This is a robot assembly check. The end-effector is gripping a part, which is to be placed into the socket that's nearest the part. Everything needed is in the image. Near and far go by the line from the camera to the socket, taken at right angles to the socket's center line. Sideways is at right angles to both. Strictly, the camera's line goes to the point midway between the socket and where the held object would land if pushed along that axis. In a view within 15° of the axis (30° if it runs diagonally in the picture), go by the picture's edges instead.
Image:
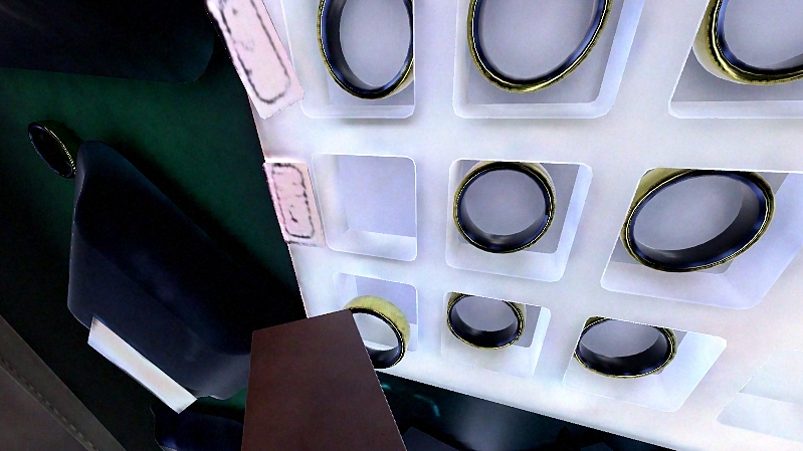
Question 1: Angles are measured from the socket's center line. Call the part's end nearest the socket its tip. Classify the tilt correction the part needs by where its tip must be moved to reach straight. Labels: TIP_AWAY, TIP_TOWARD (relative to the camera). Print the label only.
TIP_TOWARD
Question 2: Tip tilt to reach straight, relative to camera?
6° toward the camera.
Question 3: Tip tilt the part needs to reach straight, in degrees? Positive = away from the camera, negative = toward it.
-6°
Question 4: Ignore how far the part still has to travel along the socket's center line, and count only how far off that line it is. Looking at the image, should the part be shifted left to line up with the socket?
Yes
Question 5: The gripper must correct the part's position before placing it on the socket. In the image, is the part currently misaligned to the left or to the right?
To the right
